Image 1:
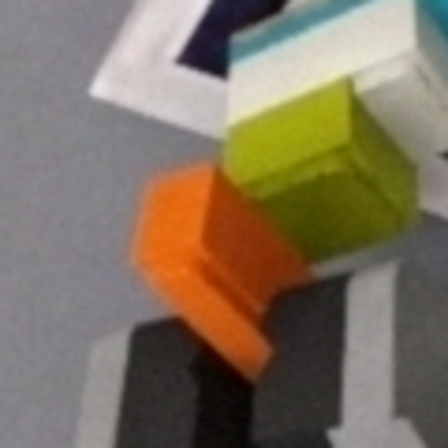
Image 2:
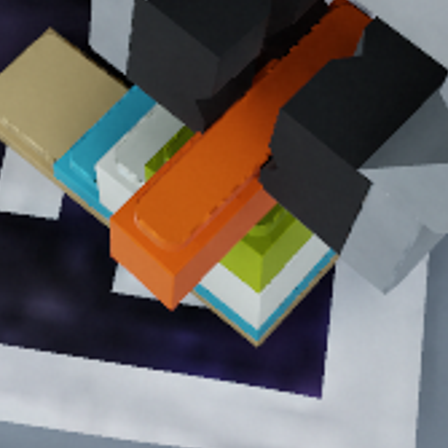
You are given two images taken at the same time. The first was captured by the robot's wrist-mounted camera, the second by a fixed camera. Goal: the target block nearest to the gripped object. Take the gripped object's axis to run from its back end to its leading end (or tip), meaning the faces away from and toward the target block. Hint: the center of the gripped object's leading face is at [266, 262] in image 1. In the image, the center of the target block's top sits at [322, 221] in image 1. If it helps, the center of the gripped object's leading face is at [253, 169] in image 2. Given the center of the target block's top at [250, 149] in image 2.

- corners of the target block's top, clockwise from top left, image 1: [233, 206], [346, 162], [410, 235], [301, 273]
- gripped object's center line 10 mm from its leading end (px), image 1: [254, 344]
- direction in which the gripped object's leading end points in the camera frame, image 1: [0.15, -0.80, 0.59]
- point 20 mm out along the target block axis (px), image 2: [256, 44]
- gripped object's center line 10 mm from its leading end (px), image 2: [261, 125]
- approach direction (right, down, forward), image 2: [0.10, 0.57, 0.82]
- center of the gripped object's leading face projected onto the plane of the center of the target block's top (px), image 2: [251, 202]
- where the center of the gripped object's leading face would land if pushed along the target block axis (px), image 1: [268, 209]

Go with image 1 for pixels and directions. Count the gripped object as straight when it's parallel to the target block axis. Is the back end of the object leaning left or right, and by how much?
Left, 5°

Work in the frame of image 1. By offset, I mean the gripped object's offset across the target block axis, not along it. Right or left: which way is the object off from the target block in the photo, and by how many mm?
Left, 6 mm

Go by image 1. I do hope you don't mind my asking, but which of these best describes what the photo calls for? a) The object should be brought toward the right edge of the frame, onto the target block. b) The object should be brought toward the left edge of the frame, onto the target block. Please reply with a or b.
a

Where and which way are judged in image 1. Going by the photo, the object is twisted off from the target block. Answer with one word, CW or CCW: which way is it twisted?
CW

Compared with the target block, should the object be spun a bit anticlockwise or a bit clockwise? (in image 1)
anticlockwise

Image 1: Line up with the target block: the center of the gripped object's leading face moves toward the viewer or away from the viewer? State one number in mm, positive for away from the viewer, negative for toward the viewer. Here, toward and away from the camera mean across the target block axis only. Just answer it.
2
